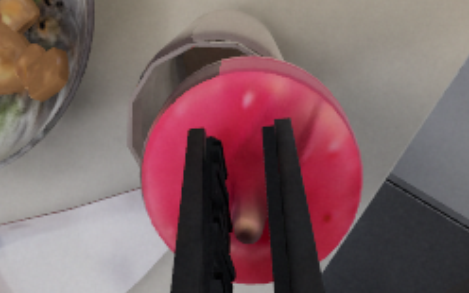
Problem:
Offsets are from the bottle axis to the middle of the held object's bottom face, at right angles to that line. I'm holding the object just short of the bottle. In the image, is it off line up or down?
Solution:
down
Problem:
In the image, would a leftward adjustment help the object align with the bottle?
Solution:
Yes
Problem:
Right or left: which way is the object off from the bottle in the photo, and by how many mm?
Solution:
Right, 13 mm
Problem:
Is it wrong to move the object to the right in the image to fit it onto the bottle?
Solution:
Yes
